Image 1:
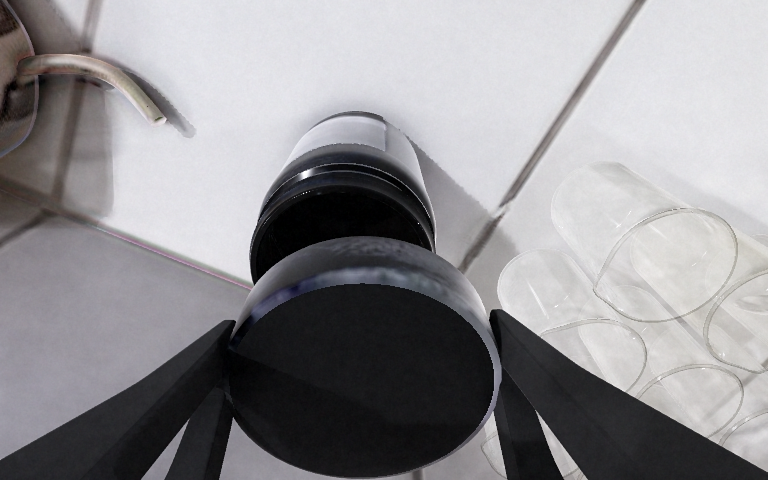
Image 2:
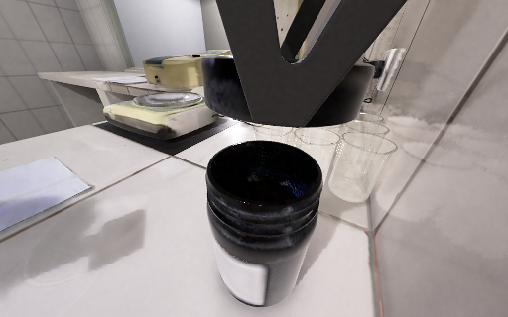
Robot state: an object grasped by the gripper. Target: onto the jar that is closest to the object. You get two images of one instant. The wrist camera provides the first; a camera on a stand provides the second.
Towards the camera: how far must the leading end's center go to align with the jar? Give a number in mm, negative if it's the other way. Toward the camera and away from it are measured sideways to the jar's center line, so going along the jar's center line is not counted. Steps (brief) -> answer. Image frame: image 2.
Image 2: leading end at (278, 103), jar at (263, 162)
Image 1: leading end at (364, 344), jar at (342, 272)
Let g be the gap along the axis, d the offset away from image 2's camera, and s the offset to the right in image 2
s ≈ 4.7 mm
In image 2 it looks 28.0 mm out along the axis: 0.84 g + 0.54 d - 0.02 s = 28.0
In image 1 it looks 8.1 mm across the axis (right is positive): 1.0 d + 0.07 s = 8.1
Solving: g = 28.4 mm, d = 7.8 mm
Answer: 7.8
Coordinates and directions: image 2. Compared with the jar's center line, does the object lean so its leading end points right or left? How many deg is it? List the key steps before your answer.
Leading end at (278, 103)
10 mm back along its center line: (280, 78)
If it were straight, that would be at (280, 78)
The difference has a component of 0.7 px right
At about 2.35 px/mm, that's 0.7 / 2.35 = 0.3 mm
Its tail end leans asin(0.3 / 10) = 2° that way, so its leading end points left
Answer: 2 degrees left
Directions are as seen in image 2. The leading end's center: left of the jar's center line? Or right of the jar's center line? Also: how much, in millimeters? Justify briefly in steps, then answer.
Leading end at (278, 103), jar at (263, 162)
Gap along the axis ≈ 28.4 mm
Pushed straight on, it lands at (273, 156)
Its miss has a component of 8.8 px right
Scale that way ≈ 1.88 px/mm
Offset = 8.8 / 1.88 = 4.7 mm
Answer: 4.7 mm right
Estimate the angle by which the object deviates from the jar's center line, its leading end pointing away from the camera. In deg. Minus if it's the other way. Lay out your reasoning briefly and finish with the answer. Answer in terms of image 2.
If it were straight, the object would be seen about 78° from end-on
It's seen about 79° from end-on
Its tail end leans 79 - 78 = 1° farther from the camera, so its leading end points closer to the camera
Answer: -1
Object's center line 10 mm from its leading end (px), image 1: (363, 372)
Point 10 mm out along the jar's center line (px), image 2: (264, 145)
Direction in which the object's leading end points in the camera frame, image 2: [-0.04, 0.86, 0.52]
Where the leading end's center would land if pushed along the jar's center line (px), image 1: (366, 286)
